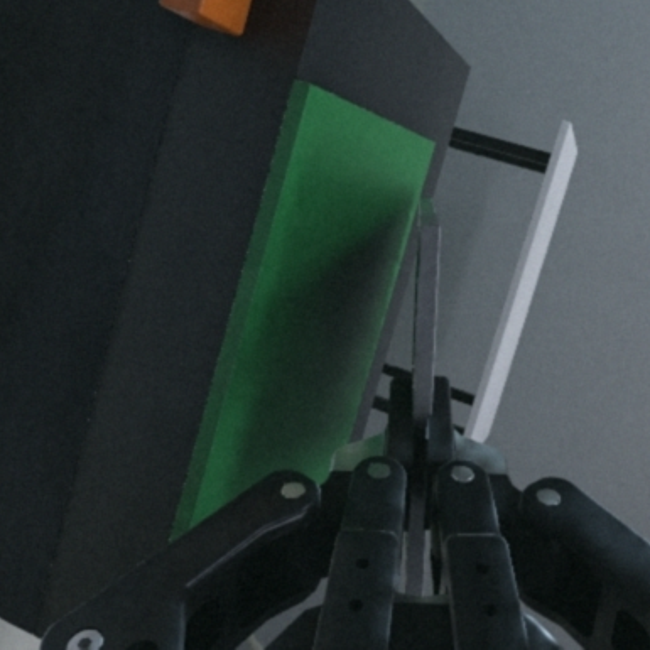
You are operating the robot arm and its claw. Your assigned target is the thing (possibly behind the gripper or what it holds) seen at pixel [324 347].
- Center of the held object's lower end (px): [411, 387]
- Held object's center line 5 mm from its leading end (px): [426, 388]
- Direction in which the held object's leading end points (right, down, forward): [-1.00, -0.04, -0.01]
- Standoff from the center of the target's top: 3.29 cm
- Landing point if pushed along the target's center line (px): [323, 355]
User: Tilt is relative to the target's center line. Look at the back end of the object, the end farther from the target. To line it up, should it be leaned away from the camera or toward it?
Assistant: Toward it
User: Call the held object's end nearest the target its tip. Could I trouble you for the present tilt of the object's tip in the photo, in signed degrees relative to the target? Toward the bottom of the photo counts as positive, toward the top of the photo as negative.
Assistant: +18°
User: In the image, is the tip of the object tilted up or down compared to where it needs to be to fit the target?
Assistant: down
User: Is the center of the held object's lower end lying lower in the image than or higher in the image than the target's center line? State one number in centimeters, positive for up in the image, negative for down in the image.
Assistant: -0.25
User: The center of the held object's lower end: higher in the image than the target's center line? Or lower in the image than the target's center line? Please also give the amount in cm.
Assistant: 0.25 cm lower
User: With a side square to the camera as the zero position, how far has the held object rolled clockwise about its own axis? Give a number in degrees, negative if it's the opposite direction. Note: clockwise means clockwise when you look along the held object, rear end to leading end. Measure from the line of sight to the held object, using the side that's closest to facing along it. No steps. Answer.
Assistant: -18
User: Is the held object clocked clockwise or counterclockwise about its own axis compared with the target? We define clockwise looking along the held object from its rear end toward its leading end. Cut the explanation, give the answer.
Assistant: Counterclockwise
